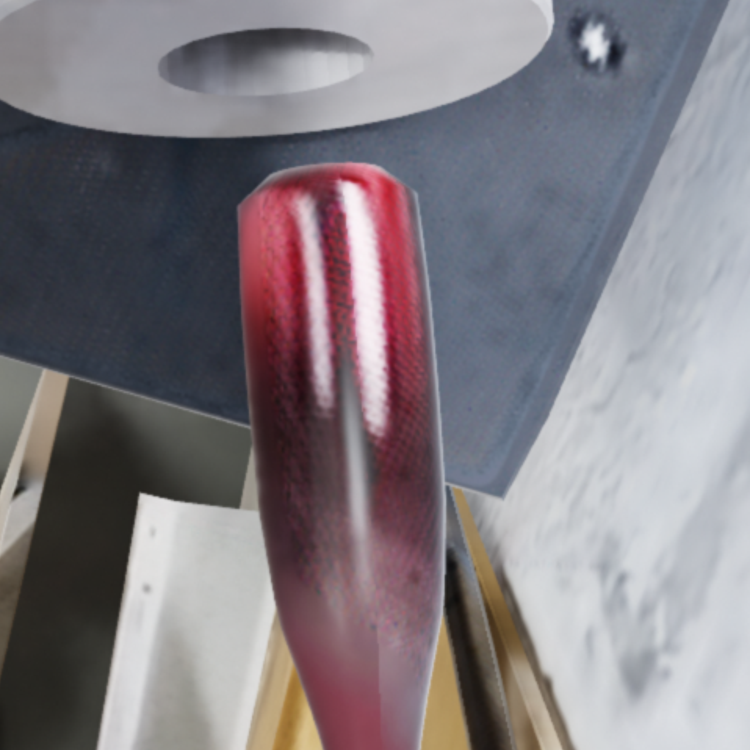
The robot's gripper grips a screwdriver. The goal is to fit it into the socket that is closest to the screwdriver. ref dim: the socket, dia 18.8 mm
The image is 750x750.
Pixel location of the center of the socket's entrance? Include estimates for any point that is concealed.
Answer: (266, 64)
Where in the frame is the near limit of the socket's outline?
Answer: (260, 28)
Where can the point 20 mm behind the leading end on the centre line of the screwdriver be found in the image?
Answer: (342, 393)
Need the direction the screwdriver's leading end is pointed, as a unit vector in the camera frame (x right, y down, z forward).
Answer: [-0.08, -1.00, 0.05]
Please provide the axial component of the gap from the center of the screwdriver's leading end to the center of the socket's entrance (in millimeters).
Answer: 9.0
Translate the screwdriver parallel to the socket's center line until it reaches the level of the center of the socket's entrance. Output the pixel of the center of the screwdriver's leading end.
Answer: (317, 78)
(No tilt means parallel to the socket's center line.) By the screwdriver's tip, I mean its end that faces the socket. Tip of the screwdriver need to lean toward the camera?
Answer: No
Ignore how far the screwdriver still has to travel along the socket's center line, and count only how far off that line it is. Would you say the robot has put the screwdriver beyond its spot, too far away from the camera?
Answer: Yes
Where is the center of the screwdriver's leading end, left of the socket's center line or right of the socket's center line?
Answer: right
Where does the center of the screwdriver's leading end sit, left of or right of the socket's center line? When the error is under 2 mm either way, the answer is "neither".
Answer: right
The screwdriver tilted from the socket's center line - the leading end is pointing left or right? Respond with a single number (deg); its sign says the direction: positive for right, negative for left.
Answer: 0
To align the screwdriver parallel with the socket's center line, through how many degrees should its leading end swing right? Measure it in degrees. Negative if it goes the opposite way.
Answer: 0
